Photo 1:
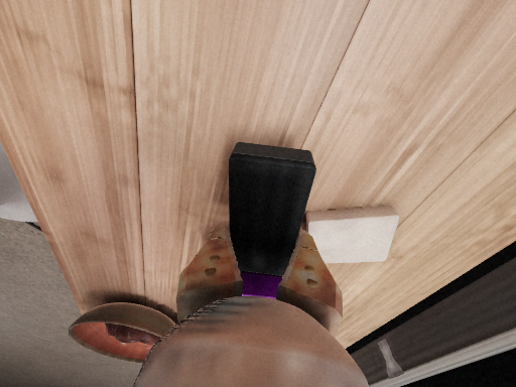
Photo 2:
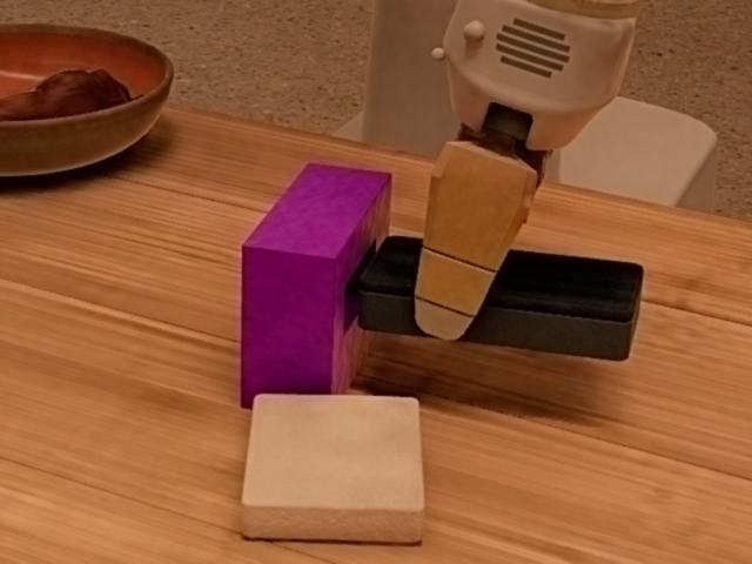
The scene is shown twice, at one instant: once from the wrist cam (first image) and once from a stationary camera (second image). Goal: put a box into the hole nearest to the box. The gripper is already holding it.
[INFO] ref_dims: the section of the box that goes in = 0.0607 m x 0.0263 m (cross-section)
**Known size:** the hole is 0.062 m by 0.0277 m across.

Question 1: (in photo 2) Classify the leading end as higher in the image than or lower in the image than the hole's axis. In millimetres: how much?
3.7 mm higher

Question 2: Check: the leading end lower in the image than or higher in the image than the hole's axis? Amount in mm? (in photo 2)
3.7 mm higher

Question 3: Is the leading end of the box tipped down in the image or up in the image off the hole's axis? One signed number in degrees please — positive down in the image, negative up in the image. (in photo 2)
1.1
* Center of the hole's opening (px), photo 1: [261, 263]
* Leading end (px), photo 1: [259, 262]
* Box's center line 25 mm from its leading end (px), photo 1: [261, 248]
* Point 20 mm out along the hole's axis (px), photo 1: [263, 252]
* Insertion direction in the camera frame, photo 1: [-0.09, 0.81, 0.58]
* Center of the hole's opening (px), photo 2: [360, 286]
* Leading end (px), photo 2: [370, 280]
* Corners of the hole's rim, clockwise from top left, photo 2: [376, 236], [374, 286], [343, 338], [345, 286]
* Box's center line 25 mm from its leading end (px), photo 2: [420, 286]
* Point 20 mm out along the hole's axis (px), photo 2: [399, 292]
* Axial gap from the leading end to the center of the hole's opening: 4.6 mm
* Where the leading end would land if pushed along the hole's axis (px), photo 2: [361, 279]
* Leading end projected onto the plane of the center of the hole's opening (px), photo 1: [259, 265]

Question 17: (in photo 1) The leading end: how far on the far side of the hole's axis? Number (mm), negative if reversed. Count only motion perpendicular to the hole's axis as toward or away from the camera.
-3.0

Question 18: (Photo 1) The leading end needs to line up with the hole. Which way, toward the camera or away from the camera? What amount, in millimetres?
3.0 mm away
